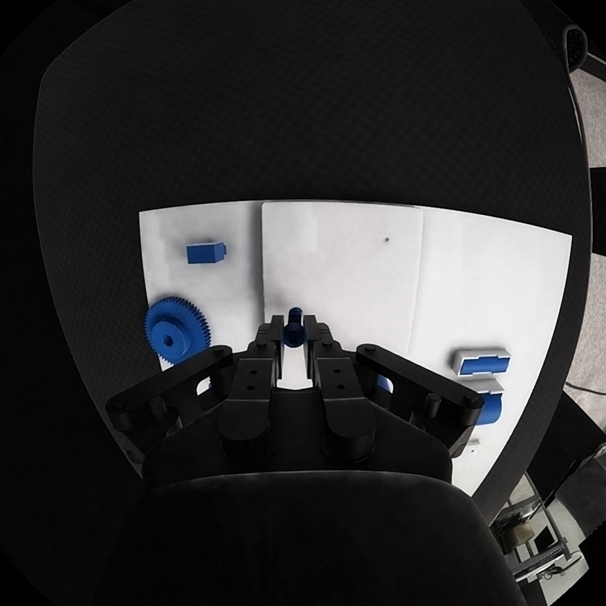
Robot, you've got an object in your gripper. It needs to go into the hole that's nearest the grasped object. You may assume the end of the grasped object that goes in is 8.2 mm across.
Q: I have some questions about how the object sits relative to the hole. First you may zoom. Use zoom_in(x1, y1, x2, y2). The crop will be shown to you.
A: zoom_in(230, 260, 330, 360)
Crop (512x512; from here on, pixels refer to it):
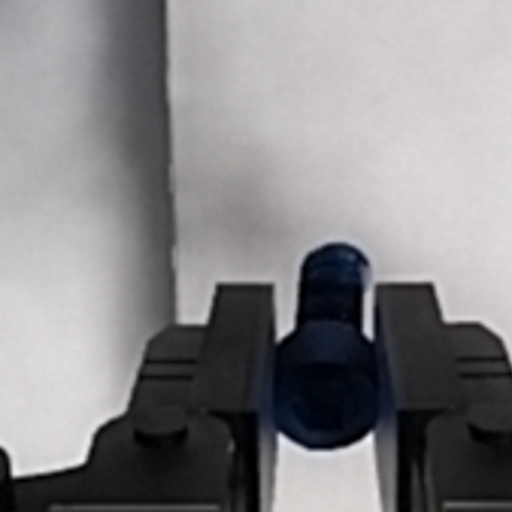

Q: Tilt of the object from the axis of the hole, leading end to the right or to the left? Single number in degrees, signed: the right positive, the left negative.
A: -9

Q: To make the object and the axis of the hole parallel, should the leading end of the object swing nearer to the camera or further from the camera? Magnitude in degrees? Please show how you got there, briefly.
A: If it were straight, the object would be seen about 21° from end-on
It's seen about 32° from end-on
Its back end leans 32 - 21 = 11° further from the camera, so its leading end points nearer to the camera
Answer: Further, 11°

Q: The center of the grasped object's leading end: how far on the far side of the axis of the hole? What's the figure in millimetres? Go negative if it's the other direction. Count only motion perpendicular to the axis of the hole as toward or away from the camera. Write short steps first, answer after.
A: Leading end at (332, 270), hole at (337, 273)
Gap along the axis ≈ 11.0 mm
Pushed straight in, it lands at (342, 242)
Its miss has a component of 30.9 px nearer to the camera
Scale that way ≈ 6.96 px/mm
Offset = 30.9 / 6.96 = 4.4 mm
Answer: -4.4
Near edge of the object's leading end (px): (342, 244)
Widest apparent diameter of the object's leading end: 66 px
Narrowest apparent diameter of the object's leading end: 55 px
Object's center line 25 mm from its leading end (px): (325, 390)
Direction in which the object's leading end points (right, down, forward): [0.01, -0.50, 0.86]
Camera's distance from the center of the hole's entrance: 18.6 cm
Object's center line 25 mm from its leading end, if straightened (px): (303, 348)
